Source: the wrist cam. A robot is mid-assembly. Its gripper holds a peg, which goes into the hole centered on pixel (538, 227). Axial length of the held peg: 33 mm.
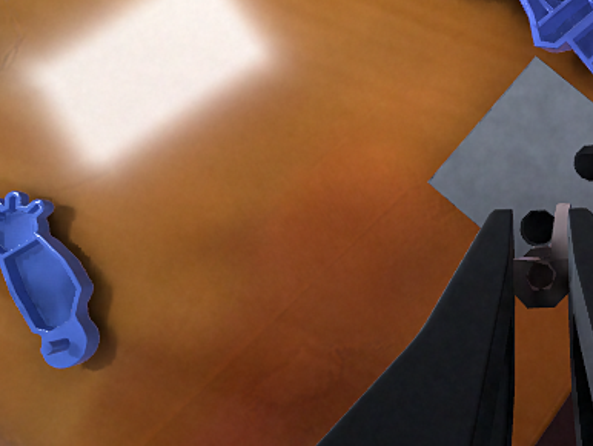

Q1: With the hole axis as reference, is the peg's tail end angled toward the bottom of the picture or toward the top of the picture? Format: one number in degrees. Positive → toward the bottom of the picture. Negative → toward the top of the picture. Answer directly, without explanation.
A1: -1.5
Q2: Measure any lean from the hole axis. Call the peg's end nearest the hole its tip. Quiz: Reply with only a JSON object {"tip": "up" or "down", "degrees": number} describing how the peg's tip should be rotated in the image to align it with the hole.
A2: {"tip": "up", "degrees": 1.5}
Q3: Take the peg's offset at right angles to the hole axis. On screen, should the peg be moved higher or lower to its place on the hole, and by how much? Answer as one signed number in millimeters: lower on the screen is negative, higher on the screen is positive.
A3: +6.3 mm
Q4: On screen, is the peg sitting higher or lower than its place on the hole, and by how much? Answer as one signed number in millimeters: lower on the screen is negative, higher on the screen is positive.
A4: -6.3 mm
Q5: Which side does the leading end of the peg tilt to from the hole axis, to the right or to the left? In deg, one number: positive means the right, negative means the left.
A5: -0.5
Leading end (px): (541, 262)
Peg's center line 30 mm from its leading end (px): (541, 267)
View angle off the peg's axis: 1.6 degrees
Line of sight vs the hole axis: 0.9 degrees
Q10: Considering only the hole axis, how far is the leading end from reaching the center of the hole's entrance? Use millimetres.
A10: Hard to tell from nearly end-on: probably 0 to 8 mm. A side view would settle it.
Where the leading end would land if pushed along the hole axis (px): (541, 260)
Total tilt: 1.6 degrees
